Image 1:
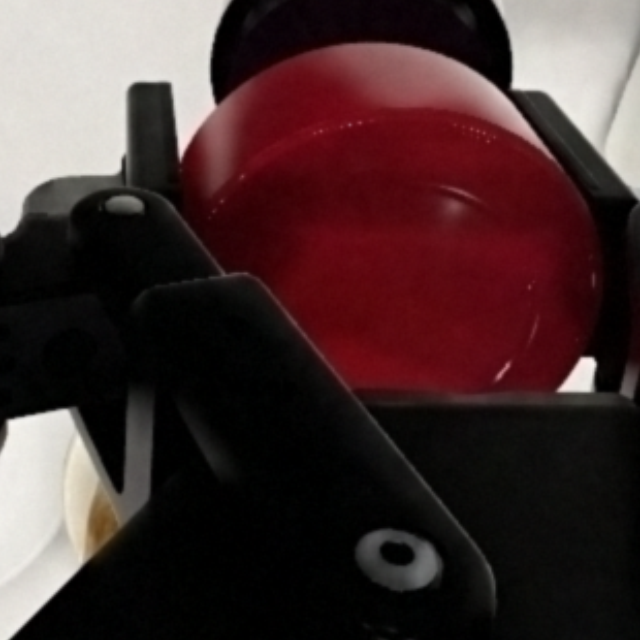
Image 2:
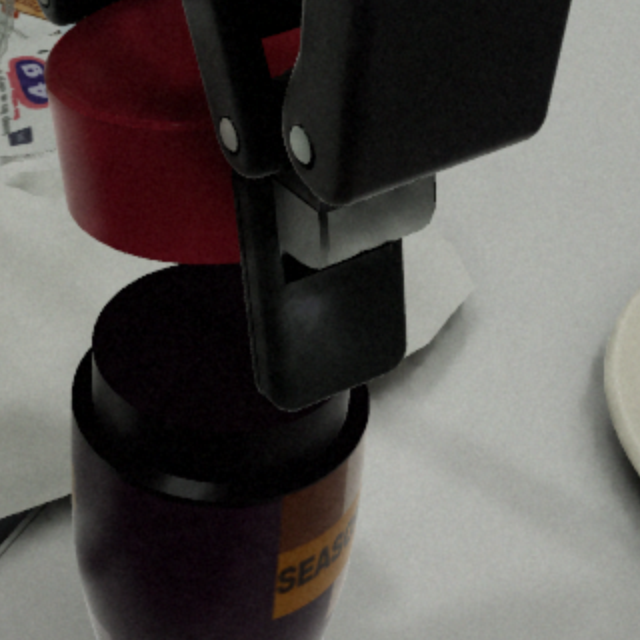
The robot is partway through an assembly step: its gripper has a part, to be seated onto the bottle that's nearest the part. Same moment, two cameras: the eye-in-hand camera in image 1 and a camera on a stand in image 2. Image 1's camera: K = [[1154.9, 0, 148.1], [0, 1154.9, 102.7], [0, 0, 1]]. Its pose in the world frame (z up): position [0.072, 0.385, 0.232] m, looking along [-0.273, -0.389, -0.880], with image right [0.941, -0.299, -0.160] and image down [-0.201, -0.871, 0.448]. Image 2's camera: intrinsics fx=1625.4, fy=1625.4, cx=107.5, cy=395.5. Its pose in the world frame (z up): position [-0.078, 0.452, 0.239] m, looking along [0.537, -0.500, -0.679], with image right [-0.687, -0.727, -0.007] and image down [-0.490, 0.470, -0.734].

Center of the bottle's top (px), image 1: (358, 107)
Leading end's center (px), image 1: (355, 217)
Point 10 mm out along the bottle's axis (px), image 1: (358, 137)
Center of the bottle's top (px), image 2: (222, 341)
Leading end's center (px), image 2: (233, 176)
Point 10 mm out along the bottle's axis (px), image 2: (225, 293)
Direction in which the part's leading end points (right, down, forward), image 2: [0.14, 0.81, 0.58]
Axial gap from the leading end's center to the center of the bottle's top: 32.1 mm
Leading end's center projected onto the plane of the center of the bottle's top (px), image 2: (224, 342)
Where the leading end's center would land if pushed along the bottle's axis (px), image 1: (355, 107)
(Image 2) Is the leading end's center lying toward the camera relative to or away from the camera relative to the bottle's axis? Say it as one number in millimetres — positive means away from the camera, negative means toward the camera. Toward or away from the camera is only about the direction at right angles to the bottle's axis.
-0.2
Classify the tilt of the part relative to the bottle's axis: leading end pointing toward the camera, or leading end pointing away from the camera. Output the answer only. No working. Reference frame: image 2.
Toward
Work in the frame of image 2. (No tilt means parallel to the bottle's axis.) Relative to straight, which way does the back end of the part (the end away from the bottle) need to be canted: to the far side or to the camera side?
Camera side
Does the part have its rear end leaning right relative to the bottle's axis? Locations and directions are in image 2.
No
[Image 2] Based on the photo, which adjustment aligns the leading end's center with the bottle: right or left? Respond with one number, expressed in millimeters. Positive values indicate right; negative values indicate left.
-0.3
